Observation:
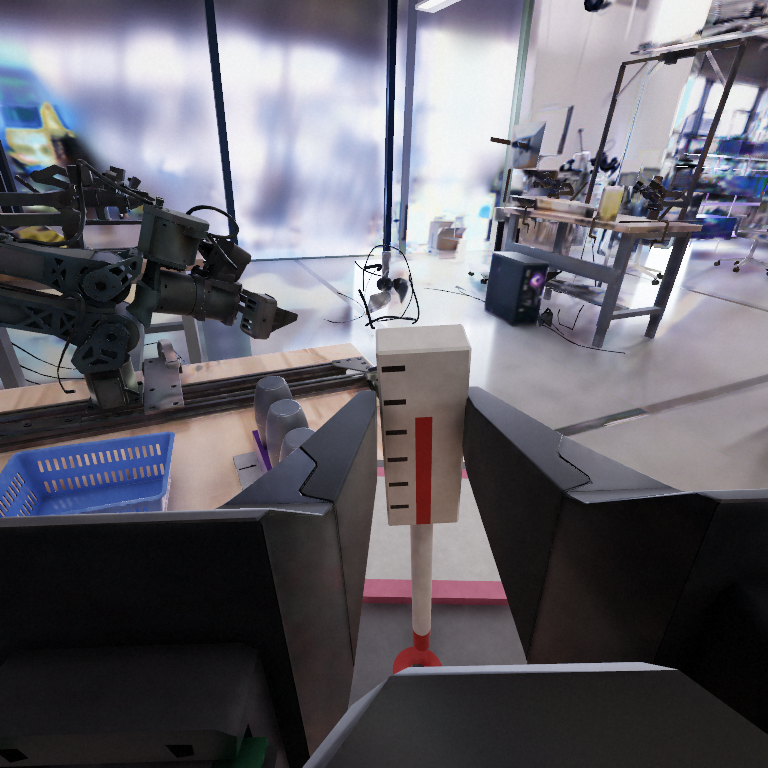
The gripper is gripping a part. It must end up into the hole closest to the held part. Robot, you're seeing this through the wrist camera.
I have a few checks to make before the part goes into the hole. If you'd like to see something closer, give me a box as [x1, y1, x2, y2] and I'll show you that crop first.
[350, 570, 490, 710]
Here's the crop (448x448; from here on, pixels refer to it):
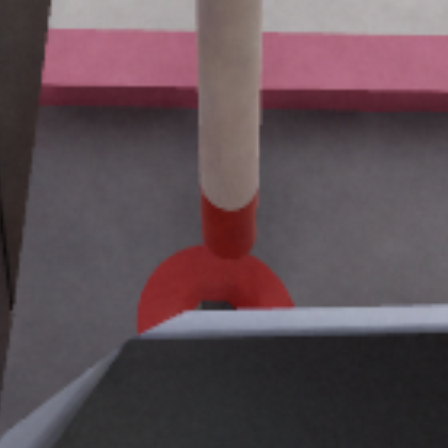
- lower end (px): [229, 244]
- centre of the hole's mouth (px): [218, 325]
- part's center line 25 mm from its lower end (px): [229, 146]
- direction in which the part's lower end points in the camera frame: [0.05, 0.81, 0.58]
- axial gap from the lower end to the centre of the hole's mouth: 18.8 mm
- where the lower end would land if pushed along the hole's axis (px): [217, 328]
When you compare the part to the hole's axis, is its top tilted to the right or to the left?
left
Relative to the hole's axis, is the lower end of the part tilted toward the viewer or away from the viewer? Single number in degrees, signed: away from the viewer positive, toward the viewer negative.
9
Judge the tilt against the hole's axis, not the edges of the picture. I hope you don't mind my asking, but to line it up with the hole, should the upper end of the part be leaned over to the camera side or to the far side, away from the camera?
Far side
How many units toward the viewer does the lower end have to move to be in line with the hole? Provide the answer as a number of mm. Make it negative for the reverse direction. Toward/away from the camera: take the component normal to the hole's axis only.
-0.4
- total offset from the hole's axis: 0.4 mm
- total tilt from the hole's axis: 9°
